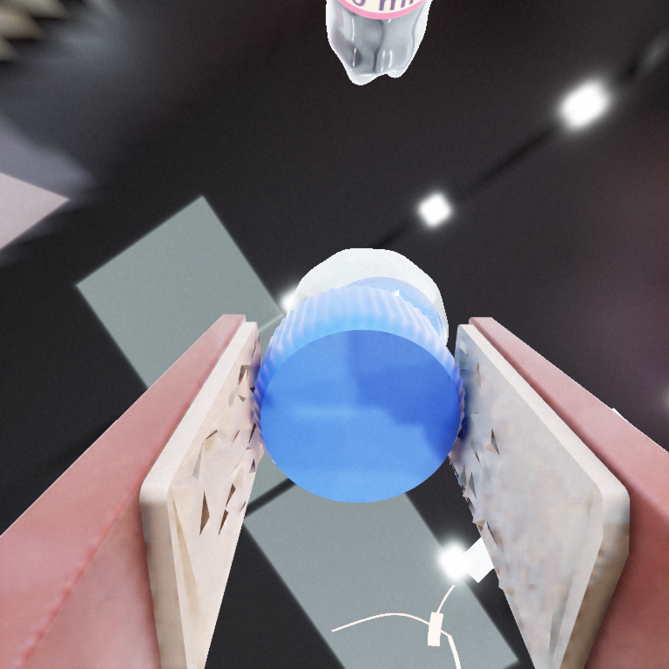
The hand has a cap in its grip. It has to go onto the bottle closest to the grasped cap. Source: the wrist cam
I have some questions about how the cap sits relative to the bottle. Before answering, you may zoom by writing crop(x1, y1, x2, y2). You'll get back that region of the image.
crop(190, 180, 520, 510)
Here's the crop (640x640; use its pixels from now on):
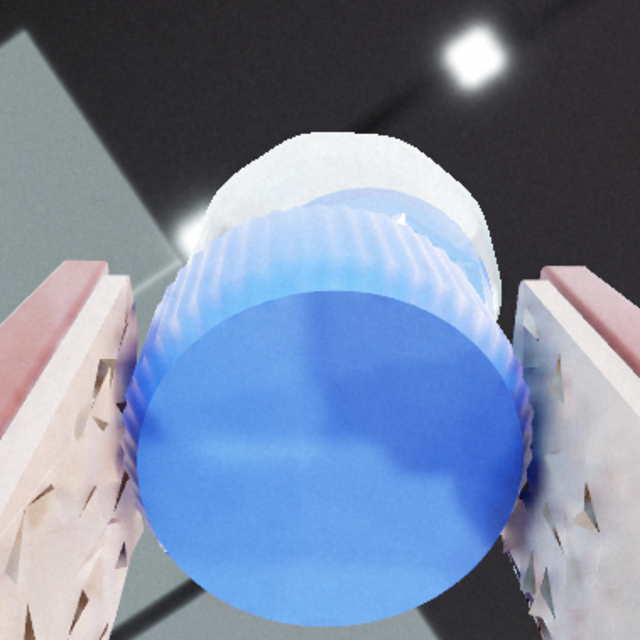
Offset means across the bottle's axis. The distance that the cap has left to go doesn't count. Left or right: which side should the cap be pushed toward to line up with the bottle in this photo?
right
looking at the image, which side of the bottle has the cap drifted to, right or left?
left
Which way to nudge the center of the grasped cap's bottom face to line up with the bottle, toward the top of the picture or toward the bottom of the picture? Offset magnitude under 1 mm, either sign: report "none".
Up
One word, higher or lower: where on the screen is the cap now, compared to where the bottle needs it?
lower
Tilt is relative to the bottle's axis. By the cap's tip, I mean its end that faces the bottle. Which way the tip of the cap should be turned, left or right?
It should be turned to the right.
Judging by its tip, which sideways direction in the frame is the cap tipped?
Left
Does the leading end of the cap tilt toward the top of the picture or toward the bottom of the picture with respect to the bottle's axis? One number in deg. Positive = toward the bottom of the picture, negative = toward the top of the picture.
-17
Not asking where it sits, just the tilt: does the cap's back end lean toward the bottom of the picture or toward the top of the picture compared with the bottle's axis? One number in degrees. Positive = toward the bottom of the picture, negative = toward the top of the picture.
17
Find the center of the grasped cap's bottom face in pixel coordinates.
(318, 373)
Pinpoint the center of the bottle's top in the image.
(378, 327)
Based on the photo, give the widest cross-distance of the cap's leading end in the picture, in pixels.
346 px
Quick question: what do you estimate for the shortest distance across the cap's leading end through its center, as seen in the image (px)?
313 px
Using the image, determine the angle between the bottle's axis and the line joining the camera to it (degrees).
8 deg
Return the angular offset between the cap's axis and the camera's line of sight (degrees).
26 deg
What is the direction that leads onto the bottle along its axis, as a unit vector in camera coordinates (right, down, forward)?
[0.02, -0.07, 1.00]
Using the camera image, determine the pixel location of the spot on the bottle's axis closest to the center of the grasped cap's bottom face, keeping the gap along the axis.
(396, 346)
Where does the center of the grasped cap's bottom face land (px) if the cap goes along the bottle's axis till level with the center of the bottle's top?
(315, 349)
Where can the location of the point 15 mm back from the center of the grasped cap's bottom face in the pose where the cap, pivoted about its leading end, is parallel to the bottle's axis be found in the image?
(323, 405)
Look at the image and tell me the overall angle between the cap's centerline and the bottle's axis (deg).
17 deg
